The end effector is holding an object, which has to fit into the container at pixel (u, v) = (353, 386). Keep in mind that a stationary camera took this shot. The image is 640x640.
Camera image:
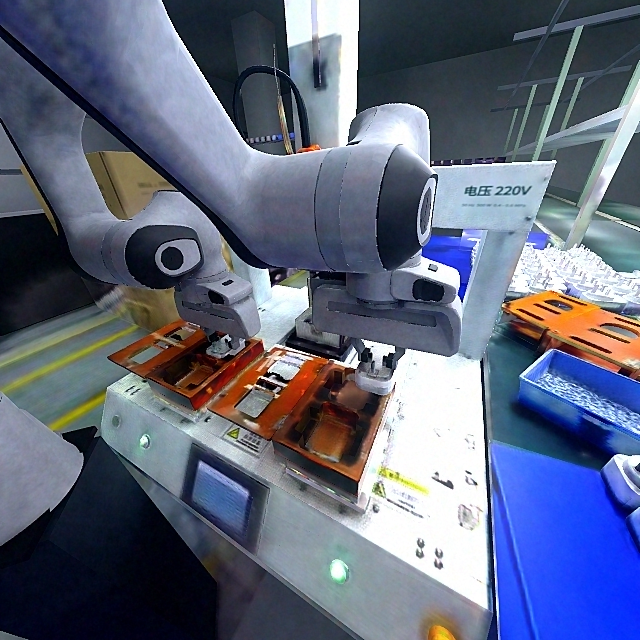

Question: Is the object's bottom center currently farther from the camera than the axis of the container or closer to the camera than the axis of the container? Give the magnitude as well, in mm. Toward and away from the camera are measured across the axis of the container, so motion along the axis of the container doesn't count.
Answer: Hard to tell from this view: probably between 8 mm closer and 2 mm farther. I'd look again from closer, or from another side.
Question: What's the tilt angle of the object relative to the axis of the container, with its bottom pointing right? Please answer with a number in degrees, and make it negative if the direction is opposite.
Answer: 4
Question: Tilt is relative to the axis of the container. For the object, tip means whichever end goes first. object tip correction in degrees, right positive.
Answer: -4
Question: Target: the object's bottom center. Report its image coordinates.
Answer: [378, 375]
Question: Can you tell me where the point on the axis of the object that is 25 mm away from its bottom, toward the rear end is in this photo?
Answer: [378, 363]
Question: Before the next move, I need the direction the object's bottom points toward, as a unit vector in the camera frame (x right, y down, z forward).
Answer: [0.11, 0.84, 0.53]
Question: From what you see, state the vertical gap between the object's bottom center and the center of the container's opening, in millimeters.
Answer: 31
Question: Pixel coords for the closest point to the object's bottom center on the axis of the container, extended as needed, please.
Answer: [353, 372]
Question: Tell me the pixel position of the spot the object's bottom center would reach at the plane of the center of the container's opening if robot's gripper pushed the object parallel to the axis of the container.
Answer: [376, 389]
